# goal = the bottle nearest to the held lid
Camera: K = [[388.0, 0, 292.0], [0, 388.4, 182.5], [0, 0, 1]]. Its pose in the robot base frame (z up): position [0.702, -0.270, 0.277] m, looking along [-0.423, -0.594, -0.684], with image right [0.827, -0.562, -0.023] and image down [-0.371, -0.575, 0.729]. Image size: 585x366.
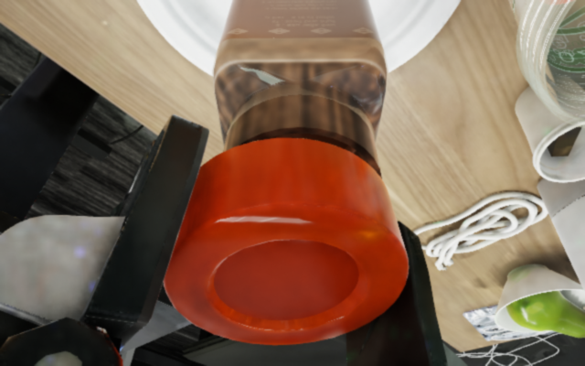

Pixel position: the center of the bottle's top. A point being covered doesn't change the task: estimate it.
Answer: (299, 191)
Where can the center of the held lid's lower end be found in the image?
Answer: (284, 223)
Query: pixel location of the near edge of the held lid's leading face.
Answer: (284, 136)
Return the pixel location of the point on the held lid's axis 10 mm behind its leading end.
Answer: (286, 262)
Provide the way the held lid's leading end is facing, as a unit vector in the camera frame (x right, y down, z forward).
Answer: [-0.05, -0.67, 0.74]
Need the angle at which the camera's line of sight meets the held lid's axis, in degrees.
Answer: 48
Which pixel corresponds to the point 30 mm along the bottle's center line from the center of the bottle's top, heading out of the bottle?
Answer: (297, 320)
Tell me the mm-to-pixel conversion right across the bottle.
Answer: 4.4
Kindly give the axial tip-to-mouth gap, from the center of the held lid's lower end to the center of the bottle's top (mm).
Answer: 9.5
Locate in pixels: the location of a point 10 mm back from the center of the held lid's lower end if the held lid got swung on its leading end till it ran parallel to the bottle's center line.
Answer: (282, 265)
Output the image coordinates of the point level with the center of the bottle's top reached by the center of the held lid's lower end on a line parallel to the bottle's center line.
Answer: (285, 190)
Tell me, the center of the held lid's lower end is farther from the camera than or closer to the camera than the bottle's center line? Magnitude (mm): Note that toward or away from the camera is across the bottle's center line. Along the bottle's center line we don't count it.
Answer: 0.5 mm closer
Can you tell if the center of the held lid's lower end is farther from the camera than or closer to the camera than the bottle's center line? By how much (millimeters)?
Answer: 0.5 mm closer
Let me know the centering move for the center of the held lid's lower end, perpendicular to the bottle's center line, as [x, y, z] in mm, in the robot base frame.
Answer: [2.2, -2.2, 0.0]
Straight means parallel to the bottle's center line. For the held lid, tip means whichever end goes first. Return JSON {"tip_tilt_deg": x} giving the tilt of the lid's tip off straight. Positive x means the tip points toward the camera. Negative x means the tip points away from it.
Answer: {"tip_tilt_deg": -5}
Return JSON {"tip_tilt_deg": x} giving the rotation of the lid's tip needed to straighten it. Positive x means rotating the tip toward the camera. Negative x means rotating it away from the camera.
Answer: {"tip_tilt_deg": 5}
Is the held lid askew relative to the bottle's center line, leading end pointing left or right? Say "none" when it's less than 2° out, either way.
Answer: Left
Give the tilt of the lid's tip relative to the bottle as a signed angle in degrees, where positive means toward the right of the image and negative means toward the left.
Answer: -4°
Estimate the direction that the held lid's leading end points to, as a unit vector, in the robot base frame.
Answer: [-0.11, -0.03, -0.99]
